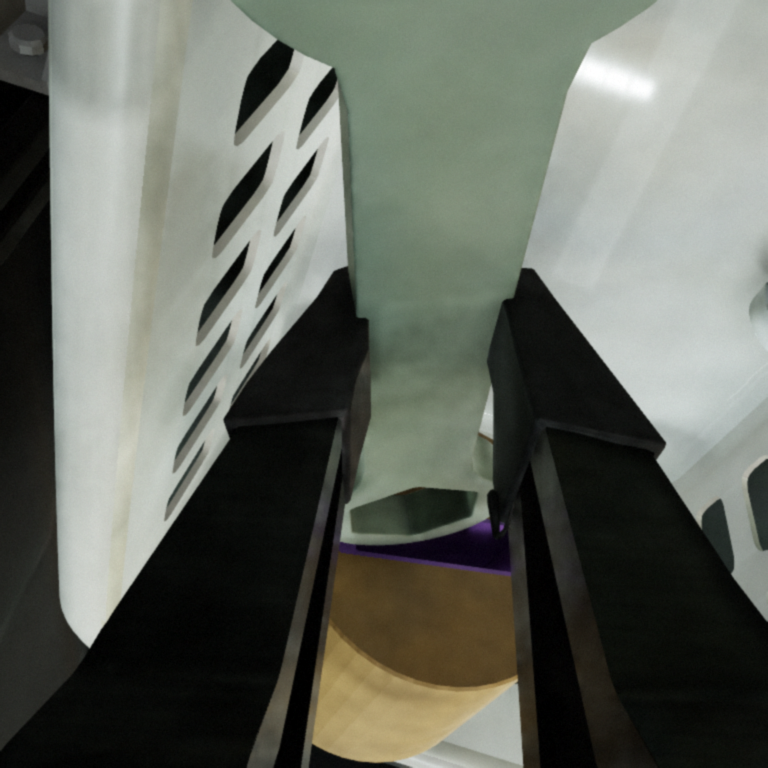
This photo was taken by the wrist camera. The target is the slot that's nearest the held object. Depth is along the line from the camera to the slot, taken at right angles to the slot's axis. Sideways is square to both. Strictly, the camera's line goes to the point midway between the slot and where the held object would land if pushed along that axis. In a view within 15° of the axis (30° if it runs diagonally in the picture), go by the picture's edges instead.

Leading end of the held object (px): (405, 522)
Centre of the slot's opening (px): (441, 538)
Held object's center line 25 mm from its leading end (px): (410, 479)
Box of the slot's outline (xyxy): [355, 503, 525, 574]
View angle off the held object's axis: 19 deg
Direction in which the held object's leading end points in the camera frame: [-0.02, 0.47, 0.88]
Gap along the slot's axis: 2 mm
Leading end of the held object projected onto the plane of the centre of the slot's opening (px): (402, 526)
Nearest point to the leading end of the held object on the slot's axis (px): (444, 534)
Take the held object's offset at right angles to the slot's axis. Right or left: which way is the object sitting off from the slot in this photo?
left
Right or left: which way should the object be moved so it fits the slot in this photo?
right
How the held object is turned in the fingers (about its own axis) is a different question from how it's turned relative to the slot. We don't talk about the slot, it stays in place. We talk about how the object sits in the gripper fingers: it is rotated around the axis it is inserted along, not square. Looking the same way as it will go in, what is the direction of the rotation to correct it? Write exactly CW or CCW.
CW
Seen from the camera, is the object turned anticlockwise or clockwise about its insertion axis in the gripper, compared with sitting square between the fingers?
Anticlockwise
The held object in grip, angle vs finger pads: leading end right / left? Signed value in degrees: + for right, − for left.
0
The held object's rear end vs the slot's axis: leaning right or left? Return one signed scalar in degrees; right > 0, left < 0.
-8
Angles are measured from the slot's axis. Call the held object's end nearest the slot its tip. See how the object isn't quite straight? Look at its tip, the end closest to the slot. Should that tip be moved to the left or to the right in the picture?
Left
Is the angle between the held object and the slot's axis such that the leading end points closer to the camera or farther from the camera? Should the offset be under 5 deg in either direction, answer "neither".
Farther
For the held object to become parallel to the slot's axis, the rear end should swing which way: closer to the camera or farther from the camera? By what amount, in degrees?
16 deg farther
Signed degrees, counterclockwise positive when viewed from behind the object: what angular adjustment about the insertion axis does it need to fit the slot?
-10
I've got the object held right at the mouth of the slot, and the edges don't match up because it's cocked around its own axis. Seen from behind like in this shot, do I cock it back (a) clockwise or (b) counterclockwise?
a
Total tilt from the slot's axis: 18 deg
